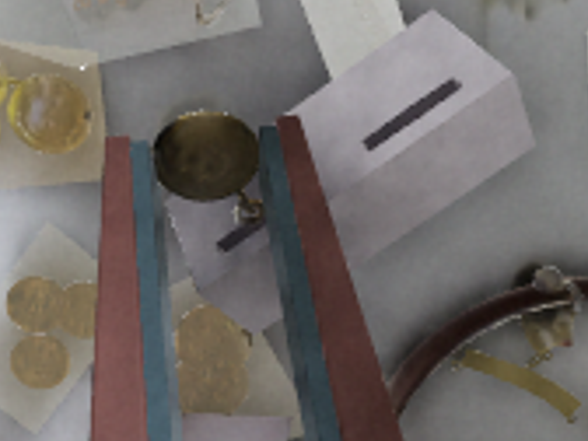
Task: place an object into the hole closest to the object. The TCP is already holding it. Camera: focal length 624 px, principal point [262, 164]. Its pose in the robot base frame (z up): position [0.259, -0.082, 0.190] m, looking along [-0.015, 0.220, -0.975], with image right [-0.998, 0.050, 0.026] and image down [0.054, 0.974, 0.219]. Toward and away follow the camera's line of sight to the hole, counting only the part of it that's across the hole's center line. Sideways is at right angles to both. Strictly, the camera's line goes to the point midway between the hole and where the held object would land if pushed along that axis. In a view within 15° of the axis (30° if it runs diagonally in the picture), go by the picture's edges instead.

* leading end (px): [257, 221]
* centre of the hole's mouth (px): [260, 219]
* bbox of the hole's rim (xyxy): [216, 184, 306, 255]
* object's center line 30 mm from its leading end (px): [180, 125]
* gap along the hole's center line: 0.2 mm
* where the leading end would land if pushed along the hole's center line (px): [258, 222]
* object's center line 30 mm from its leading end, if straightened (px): [176, 141]

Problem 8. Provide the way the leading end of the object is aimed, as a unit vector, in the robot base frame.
[-0.44, 0.78, -0.45]

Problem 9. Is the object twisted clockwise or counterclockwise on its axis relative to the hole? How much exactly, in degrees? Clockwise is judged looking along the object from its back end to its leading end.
clockwise, 9 degrees

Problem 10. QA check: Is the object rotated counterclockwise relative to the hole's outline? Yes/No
No

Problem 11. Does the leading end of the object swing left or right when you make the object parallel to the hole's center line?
right

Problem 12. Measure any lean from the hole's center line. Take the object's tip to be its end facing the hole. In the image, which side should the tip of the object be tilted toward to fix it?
Right

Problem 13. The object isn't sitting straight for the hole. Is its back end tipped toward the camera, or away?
Away

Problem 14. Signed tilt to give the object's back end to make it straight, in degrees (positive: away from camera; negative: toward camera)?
-5°

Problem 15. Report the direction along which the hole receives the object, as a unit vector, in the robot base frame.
[-0.46, 0.71, -0.54]
